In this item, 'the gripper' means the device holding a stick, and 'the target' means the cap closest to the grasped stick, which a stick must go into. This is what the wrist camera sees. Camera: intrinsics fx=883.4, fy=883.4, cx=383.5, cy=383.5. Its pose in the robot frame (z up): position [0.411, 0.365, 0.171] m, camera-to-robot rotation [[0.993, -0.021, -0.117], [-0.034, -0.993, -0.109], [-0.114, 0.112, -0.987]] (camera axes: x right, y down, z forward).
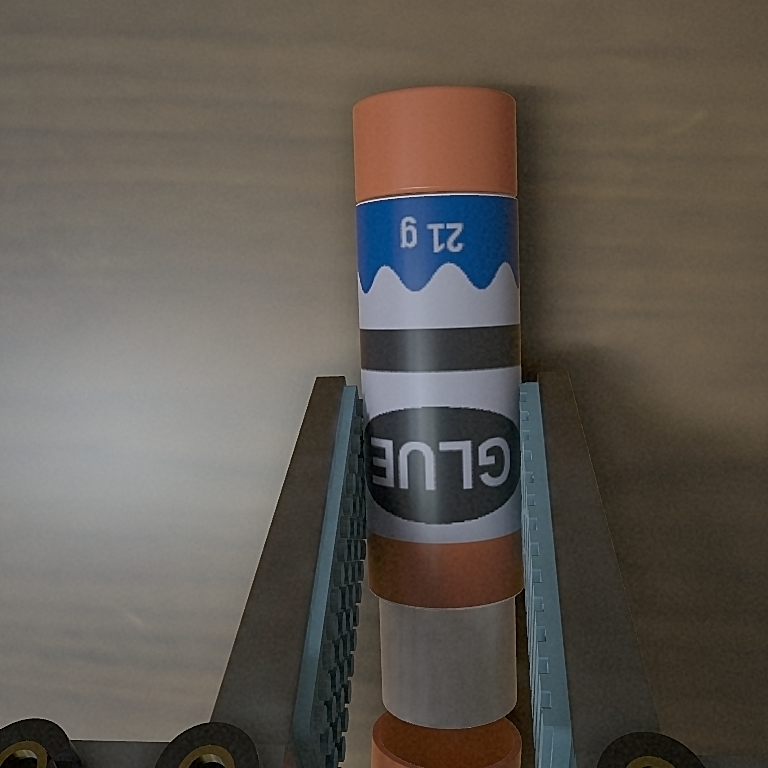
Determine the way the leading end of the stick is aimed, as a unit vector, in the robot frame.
[0.00, -1.00, 0.02]

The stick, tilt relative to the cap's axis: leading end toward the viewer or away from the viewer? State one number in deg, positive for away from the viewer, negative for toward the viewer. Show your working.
Leading end at (449, 697)
50 mm back along its center line: (441, 406)
If it were straight, that would be at (460, 407)
The difference has a component of 0.7 px away from the viewer
At about 0.84 px/mm, that's 0.7 / 0.84 = 0.8 mm
Its tail end leans asin(0.8 / 50) = 1° that way, so its leading end points toward the viewer
Final answer: -1

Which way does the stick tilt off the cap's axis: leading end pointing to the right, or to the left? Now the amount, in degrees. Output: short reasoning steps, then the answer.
Leading end at (449, 697)
50 mm back along its center line: (441, 406)
If it were straight, that would be at (460, 407)
The difference has a component of 18.8 px to the left
At about 6.09 px/mm, that's 18.8 / 6.09 = 3.1 mm
Its tail end leans asin(3.1 / 50) = 4° that way, so its leading end points to the right
Final answer: Right, 4°

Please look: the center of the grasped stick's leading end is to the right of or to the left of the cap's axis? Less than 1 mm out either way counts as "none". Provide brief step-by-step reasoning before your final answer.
Leading end at (449, 697), cap at (446, 733)
Gap along the axis ≈ 8.0 mm
Pushed straight in, it lands at (447, 741)
Its miss has a component of 1.5 px to the right
Scale that way ≈ 5.8 px/mm
Offset = 1.5 / 5.8 = 0.3 mm
Final answer: none

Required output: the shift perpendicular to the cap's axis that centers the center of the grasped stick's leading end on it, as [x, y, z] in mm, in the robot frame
[-0.3, 0.0, -2.5]

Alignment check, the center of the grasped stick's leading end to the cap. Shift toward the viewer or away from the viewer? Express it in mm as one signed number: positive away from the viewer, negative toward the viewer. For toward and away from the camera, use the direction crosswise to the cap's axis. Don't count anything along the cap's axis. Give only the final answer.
2.5

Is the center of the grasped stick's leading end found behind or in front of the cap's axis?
In front

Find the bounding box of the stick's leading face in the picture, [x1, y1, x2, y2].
[383, 669, 516, 729]

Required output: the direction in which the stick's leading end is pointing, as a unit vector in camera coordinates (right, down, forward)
[0.03, 1.00, 0.09]
